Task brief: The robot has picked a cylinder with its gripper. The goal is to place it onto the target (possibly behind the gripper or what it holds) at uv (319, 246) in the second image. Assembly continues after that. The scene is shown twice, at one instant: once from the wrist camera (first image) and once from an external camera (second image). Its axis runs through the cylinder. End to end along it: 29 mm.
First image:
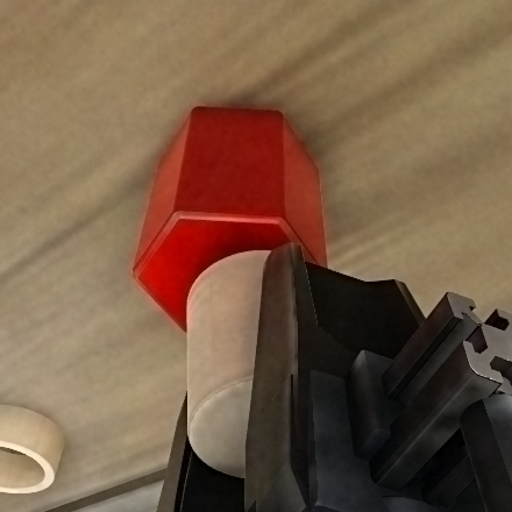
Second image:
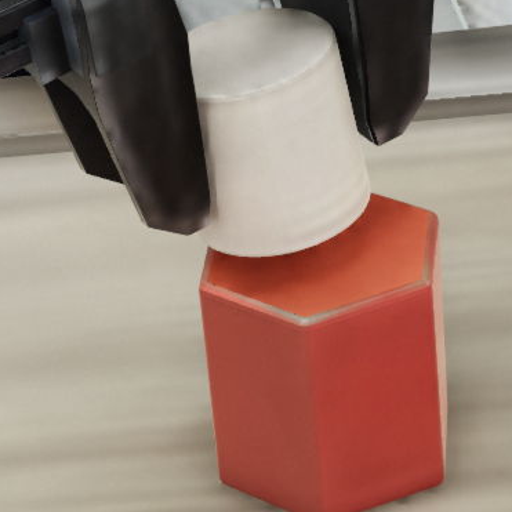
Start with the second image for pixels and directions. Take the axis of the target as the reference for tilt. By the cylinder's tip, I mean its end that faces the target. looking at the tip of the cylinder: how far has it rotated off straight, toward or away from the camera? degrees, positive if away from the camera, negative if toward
-2°

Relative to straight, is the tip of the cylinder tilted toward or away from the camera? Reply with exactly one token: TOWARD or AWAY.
TOWARD

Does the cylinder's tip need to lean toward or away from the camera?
It needs to lean away from the camera.

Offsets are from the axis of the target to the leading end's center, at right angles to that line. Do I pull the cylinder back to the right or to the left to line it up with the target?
right

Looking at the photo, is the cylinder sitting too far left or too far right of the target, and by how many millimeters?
Too far left, 5.3 mm

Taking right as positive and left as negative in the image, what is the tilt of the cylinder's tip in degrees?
8°

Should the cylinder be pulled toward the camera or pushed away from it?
pulled
